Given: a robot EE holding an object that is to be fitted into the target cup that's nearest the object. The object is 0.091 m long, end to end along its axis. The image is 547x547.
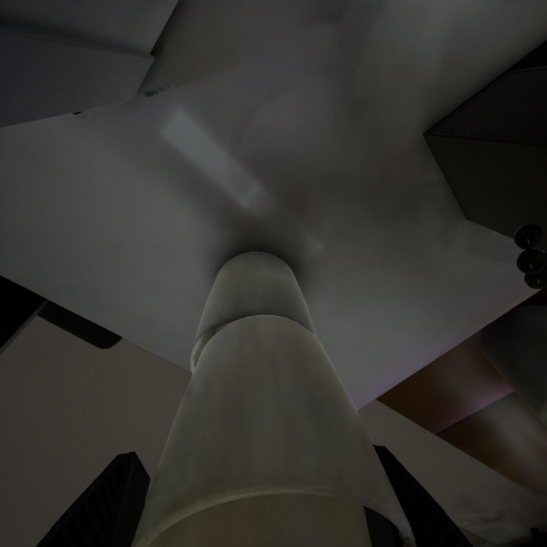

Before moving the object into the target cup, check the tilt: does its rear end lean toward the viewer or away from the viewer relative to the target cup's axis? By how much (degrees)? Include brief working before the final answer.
Leading end at (263, 365)
50 mm back along its center line: (267, 449)
If it were straight, that would be at (266, 460)
The difference has a component of 9.4 px toward the viewer
At about 1.38 px/mm, that's 9.4 / 1.38 = 6.8 mm
Its rear end leans asin(6.8 / 50) = 8° that way, so its leading end points away from the viewer
Final answer: Toward, 8°
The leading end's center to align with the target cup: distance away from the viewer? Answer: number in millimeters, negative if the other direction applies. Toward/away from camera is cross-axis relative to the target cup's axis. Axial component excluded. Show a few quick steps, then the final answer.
Leading end at (263, 365), target cup at (256, 366)
Gap along the axis ≈ 17.3 mm
Pushed straight in, it lands at (262, 342)
Its miss has a component of 23.1 px toward the viewer
Scale that way ≈ 1.2 px/mm
Offset = 23.1 / 1.2 = 19.3 mm
Final answer: +19.3
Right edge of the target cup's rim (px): (318, 364)
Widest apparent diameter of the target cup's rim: 125 px
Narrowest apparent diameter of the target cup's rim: 87 px
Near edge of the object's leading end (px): (262, 313)
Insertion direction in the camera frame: [-0.05, -0.52, 0.85]
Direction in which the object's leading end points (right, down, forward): [-0.07, -0.40, 0.91]
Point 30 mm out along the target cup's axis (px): (257, 409)
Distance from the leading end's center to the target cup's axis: 19.7 mm
